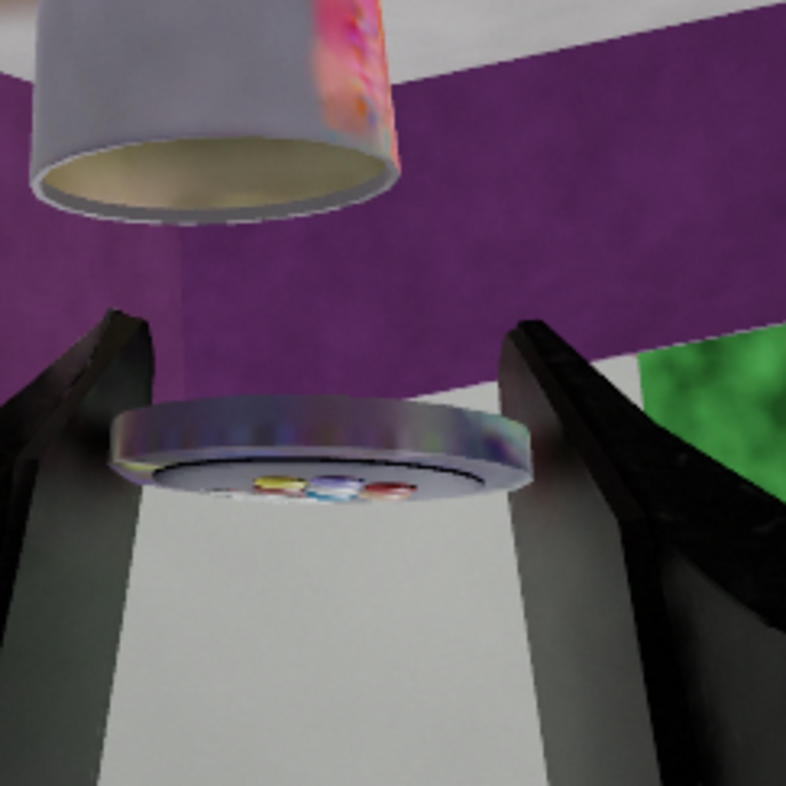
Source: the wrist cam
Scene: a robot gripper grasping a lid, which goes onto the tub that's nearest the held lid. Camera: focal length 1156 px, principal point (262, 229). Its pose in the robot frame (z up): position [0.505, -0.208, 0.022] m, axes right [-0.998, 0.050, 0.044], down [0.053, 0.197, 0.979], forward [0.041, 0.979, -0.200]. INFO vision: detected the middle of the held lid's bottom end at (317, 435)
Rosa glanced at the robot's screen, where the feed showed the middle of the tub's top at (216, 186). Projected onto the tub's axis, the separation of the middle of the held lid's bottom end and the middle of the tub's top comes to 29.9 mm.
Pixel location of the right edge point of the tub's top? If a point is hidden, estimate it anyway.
(334, 181)
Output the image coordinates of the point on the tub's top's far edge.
(221, 212)
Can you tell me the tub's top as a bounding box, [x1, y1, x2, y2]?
[99, 155, 332, 212]
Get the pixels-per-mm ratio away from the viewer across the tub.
2.0
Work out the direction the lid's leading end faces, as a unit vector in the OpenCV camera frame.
[0.03, -0.94, 0.33]
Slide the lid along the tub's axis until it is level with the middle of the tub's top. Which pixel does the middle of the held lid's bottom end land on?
(304, 183)
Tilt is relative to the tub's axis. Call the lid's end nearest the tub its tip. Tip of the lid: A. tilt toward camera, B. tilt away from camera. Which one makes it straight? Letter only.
A
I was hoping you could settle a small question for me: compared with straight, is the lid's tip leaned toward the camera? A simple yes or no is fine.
No
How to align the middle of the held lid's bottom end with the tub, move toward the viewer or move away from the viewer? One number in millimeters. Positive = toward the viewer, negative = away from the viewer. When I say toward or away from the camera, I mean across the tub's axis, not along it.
0.1
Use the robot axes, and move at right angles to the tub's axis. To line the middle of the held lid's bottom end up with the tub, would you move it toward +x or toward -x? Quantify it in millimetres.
10.6 mm +x
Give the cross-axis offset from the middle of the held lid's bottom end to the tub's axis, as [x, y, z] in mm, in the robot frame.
[10.6, -0.6, 0.0]
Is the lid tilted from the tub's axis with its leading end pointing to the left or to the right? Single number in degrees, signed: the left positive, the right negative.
-4
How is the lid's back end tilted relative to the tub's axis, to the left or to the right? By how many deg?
4° left
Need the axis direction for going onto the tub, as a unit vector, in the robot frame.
[0.00, 0.00, -1.00]
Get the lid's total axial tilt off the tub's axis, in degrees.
9
